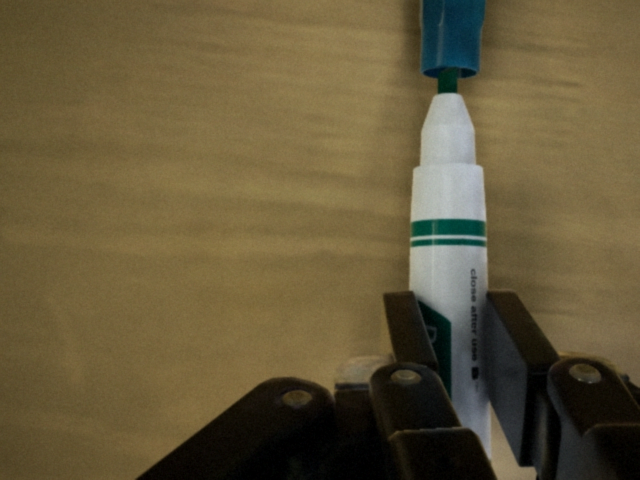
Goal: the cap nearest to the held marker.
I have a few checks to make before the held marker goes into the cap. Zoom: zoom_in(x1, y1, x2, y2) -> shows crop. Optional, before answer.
zoom_in(340, 20, 530, 210)
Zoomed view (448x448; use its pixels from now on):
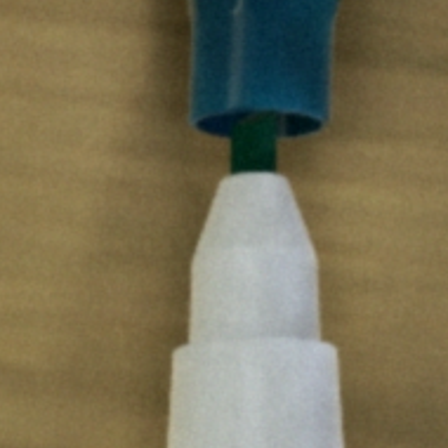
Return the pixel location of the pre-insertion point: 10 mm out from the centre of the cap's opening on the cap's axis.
(255, 221)
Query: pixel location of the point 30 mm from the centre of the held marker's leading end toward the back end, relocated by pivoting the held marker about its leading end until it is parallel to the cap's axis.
(246, 411)
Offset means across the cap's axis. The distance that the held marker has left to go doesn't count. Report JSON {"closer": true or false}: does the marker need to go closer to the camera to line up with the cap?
{"closer": false}
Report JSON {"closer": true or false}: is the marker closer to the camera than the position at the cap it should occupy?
{"closer": true}
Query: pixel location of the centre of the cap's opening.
(258, 125)
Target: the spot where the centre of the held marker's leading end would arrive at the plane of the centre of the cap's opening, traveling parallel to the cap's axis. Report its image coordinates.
(257, 102)
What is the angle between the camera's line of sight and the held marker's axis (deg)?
72°
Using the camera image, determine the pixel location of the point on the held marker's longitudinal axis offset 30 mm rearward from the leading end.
(258, 409)
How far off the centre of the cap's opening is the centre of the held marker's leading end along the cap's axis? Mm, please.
1 mm
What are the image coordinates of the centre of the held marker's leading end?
(257, 108)
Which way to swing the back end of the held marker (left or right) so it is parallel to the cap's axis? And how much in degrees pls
Left, 2°
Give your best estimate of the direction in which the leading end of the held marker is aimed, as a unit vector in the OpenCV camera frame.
[0.01, -1.00, 0.09]
